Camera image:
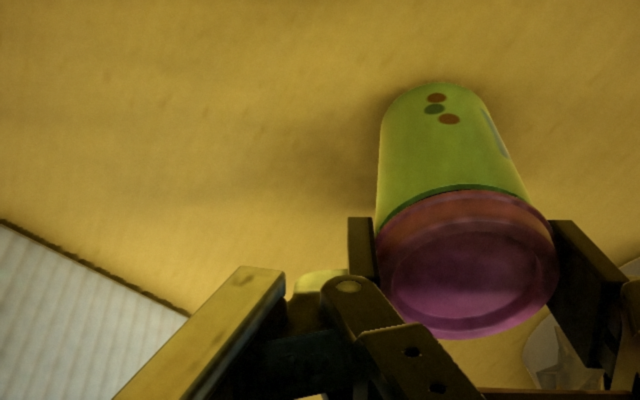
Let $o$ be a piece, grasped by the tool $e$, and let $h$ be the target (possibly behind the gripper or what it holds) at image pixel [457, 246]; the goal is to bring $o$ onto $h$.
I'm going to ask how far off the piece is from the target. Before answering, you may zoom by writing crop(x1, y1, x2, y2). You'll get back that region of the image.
crop(310, 120, 590, 400)
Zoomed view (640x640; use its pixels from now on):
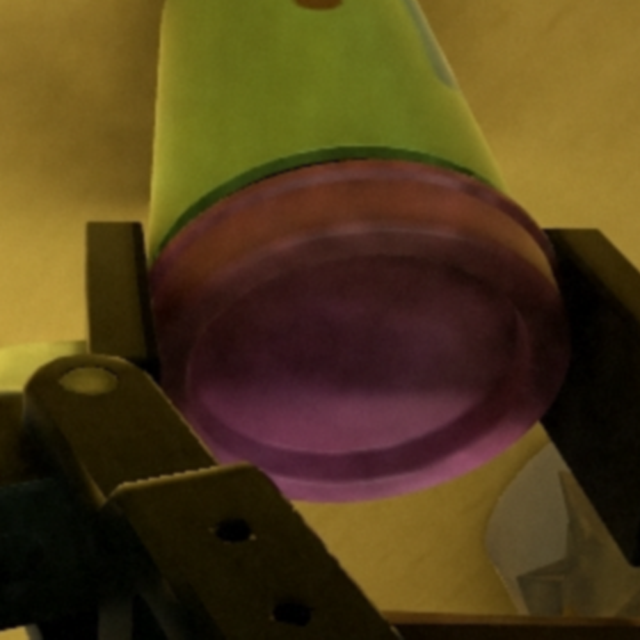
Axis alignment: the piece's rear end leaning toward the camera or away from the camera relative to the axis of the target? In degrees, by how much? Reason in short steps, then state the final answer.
Leading end at x=343, y=318
10 mm back along its center line: x=357, y=383
If it were straight, that would be at x=356, y=385
The difference has a component of 1.1 px toward the camera
At about 5.69 px/mm, that's 1.1 / 5.69 = 0.2 mm
Its rear end leans asin(0.2 / 10) = 1° that way, so its leading end points away from the camera
So: toward, 1 deg
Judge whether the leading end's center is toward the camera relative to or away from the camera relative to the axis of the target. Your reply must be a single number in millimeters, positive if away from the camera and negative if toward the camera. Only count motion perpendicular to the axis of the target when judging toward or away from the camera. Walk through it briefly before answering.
Leading end at x=343, y=318, target at x=336, y=290
Gap along the axis ≈ 2.9 mm
Pushed straight on, it lands at x=339, y=300
Its miss has a component of 10.5 px away from the camera
Scale that way ≈ 5.73 px/mm
Offset = 10.5 / 5.73 = 1.8 mm
So: 1.8
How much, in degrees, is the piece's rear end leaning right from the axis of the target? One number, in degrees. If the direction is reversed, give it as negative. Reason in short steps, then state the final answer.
Leading end at x=343, y=318
10 mm back along its center line: x=357, y=383
If it were straight, that would be at x=356, y=385
The difference has a component of 1.4 px right
At about 9.15 px/mm, that's 1.4 / 9.15 = 0.2 mm
Its rear end leans asin(0.2 / 10) = 1° that way, so its leading end points left
So: 1
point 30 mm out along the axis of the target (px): x=378, y=504
